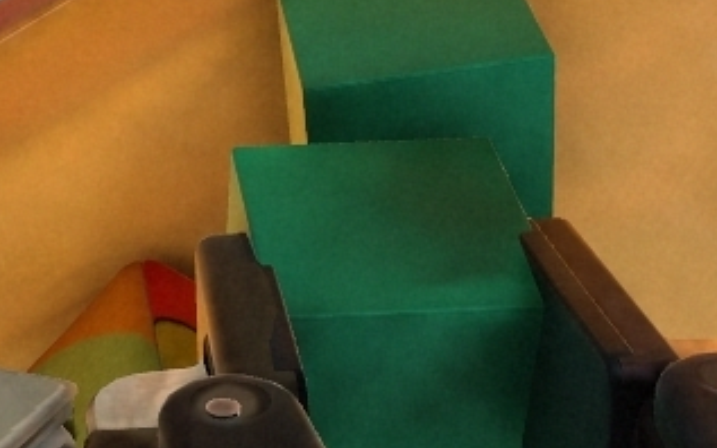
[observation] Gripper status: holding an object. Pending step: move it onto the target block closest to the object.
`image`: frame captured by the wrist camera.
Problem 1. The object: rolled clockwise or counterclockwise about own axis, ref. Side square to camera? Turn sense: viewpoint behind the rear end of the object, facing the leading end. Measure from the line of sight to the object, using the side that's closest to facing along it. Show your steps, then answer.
Across its leading end, its midline runs from (225, 247) to (472, 237)
Square to the camera, that would run from (229, 278) to (471, 206)
So it's rolled about 18° clockwise
Answer: Clockwise

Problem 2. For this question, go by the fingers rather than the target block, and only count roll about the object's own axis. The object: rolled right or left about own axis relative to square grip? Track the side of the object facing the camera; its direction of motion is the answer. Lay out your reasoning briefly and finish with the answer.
Across its leading end, its midline runs from (225, 247) to (472, 237)
Square in the fingers, that would run from (224, 251) to (473, 233)
So it's rolled about 2° right
Answer: Right

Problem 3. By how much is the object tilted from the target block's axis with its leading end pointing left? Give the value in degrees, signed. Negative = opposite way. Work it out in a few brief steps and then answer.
Leading end at (349, 242)
20 mm back along its center line: (385, 359)
If it were straight, that would be at (378, 354)
The difference has a component of 5.7 px right
At about 9.48 px/mm, that's 5.7 / 9.48 = 0.6 mm
Its rear end leans asin(0.6 / 20) = 2° that way, so its leading end points left
Answer: +2

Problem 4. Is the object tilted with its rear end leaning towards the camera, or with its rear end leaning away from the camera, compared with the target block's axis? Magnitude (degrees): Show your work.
If it were straight, the object would be seen about 38° from end-on
It's seen about 40° from end-on
Its rear end leans 40 - 38 = 2° away from the camera, so its leading end points towards the camera
Answer: Away, 2 deg

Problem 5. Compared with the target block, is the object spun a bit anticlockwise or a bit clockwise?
clockwise

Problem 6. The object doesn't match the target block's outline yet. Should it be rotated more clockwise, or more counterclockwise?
It should be rotated more counterclockwise.
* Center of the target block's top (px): (432, 175)
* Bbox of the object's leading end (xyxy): [219, 134, 490, 341]
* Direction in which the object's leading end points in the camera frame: [-0.07, -0.58, 0.81]
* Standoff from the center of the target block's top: 8.3 mm
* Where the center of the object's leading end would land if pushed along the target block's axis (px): (338, 201)
